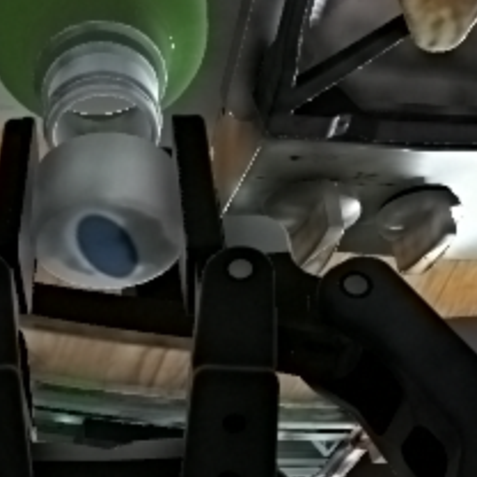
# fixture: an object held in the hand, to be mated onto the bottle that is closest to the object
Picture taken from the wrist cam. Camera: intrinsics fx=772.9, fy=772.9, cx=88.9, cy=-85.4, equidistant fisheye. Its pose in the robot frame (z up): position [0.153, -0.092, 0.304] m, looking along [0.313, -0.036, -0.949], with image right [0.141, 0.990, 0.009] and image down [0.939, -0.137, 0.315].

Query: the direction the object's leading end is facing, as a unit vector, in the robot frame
[-0.14, 0.04, -0.99]
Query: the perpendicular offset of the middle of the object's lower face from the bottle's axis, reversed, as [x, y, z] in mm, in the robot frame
[0.7, -0.4, 0.0]
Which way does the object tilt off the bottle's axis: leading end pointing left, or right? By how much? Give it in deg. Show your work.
Leading end at [106, 184]
10 mm back along its center line: [107, 220]
If it were straight, that would be at [108, 215]
The difference has a component of 1.3 px left
At about 5.13 px/mm, that's 1.3 / 5.13 = 0.3 mm
Its tail end leans asin(0.3 / 10) = 2° that way, so its leading end points right
Answer: right, 2°
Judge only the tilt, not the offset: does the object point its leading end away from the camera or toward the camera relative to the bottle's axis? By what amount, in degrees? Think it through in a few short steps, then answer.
Leading end at [106, 184]
10 mm back along its center line: [107, 220]
If it were straight, that would be at [108, 215]
The difference has a component of 5.5 px away from the camera
At about 3.78 px/mm, that's 5.5 / 3.78 = 1.5 mm
Its tail end leans asin(1.5 / 10) = 9° that way, so its leading end points toward the camera
Answer: toward, 9°
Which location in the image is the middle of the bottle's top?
[103, 137]
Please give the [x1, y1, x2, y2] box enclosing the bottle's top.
[45, 89, 160, 181]
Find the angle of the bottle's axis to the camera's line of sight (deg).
35°
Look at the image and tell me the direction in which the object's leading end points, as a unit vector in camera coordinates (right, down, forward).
[0.01, -0.45, 0.89]
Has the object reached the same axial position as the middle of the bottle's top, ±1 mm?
no
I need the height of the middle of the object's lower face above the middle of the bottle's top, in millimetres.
18.3 mm
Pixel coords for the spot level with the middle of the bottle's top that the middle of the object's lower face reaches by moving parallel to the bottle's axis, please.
[104, 134]
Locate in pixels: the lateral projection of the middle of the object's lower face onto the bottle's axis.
[105, 187]
